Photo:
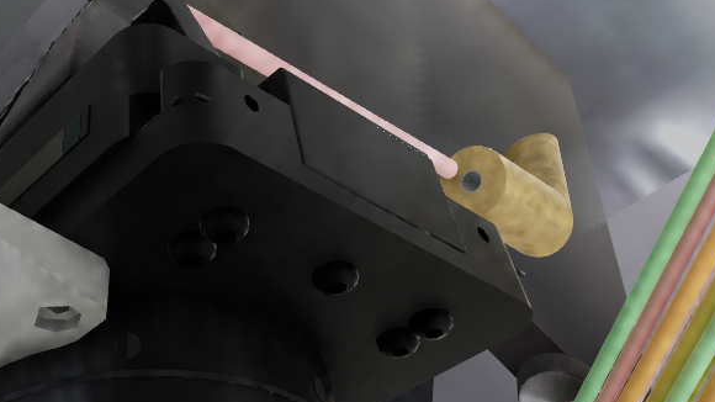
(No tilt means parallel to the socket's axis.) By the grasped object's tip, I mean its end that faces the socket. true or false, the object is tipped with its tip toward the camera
true
